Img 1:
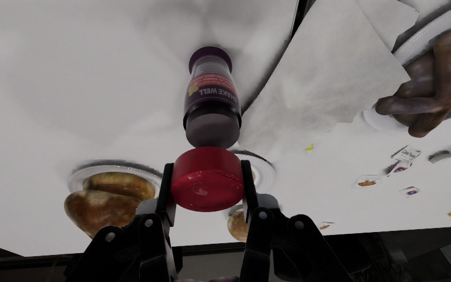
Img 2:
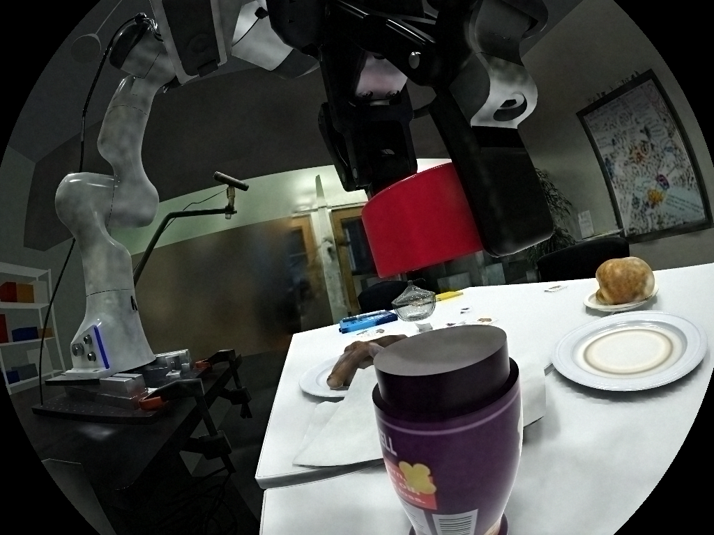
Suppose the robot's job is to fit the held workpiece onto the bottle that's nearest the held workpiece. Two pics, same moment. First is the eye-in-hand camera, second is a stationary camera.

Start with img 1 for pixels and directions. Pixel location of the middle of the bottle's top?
(213, 134)
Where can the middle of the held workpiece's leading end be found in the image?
(208, 170)
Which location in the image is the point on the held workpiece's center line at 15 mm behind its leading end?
(208, 187)
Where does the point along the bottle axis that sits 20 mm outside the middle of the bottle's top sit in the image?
(213, 154)
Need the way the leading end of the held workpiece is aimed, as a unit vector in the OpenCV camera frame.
[-0.07, -0.69, 0.72]
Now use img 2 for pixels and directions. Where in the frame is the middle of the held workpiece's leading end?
(457, 255)
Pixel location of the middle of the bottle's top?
(439, 345)
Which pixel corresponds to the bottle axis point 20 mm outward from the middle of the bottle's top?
(427, 282)
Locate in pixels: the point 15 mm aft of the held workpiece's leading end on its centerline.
(442, 207)
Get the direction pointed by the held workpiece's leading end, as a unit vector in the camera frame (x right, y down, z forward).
[0.27, 0.96, -0.04]
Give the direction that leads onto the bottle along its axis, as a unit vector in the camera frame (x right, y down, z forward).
[0.22, 0.97, -0.05]
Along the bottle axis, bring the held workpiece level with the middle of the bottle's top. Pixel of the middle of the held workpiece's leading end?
(473, 337)
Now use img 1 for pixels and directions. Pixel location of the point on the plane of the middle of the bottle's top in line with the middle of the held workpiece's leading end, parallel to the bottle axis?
(207, 143)
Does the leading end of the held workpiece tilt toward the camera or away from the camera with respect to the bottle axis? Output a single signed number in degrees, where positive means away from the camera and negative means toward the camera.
3
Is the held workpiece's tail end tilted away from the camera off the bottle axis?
No
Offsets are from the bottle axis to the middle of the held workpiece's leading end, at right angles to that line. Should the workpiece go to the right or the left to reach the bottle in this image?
The right
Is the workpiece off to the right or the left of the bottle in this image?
The left
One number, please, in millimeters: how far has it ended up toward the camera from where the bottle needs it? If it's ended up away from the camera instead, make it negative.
-10.3 mm
